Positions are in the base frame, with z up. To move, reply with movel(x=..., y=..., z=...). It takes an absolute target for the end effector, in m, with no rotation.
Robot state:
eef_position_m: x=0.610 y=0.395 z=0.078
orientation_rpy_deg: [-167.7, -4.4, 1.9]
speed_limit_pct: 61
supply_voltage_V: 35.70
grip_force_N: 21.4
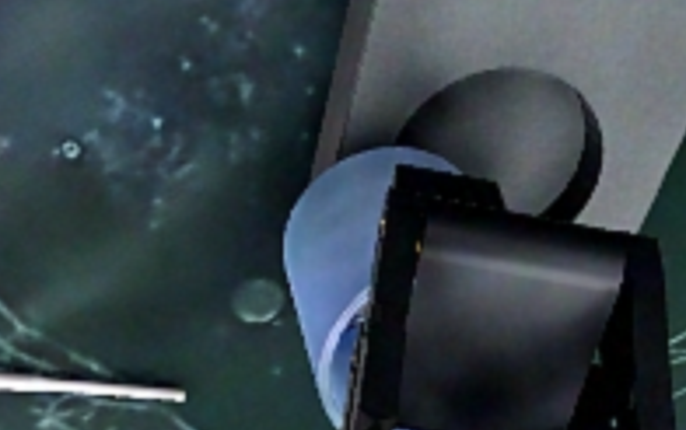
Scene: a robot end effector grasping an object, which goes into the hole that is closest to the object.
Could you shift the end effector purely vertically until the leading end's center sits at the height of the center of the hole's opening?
movel(x=0.610, y=0.395, z=0.074)
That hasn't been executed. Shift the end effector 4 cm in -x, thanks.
movel(x=0.570, y=0.395, z=0.078)
